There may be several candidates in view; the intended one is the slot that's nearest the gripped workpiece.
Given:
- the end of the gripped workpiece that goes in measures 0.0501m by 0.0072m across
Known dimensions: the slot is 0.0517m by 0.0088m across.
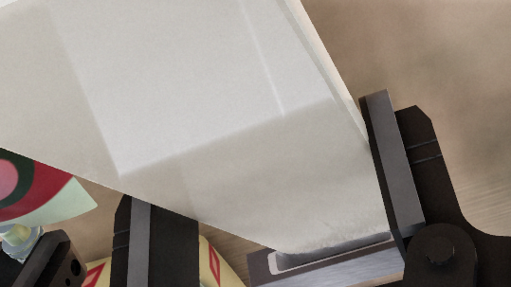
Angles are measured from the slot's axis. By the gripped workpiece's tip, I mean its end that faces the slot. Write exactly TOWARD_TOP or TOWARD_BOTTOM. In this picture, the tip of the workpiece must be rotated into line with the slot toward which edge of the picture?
TOWARD_BOTTOM
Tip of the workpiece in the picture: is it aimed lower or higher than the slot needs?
higher
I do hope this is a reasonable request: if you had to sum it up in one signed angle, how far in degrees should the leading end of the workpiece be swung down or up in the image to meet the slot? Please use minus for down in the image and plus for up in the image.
-7.6°
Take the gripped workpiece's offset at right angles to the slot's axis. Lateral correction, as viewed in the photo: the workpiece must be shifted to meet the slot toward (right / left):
Left
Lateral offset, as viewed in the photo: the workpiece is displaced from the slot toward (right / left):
Right
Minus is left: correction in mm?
-14.0 mm
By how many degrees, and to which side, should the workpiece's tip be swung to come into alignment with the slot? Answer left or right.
9.3 degrees, right
